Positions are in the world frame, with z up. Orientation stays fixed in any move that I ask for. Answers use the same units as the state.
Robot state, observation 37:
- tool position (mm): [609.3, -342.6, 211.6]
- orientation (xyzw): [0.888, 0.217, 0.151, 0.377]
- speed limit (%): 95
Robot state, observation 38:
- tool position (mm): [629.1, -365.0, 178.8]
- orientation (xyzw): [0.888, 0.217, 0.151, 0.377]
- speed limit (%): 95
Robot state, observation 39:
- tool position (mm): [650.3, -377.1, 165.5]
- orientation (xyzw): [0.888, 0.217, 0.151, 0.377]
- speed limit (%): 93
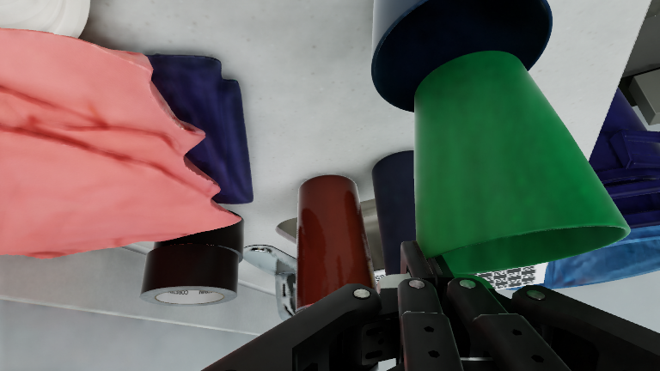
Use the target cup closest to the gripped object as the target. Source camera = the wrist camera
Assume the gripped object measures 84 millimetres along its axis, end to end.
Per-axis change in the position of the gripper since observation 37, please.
[41.0, -34.5, -46.1]

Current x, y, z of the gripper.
[650.3, -377.1, 165.5]
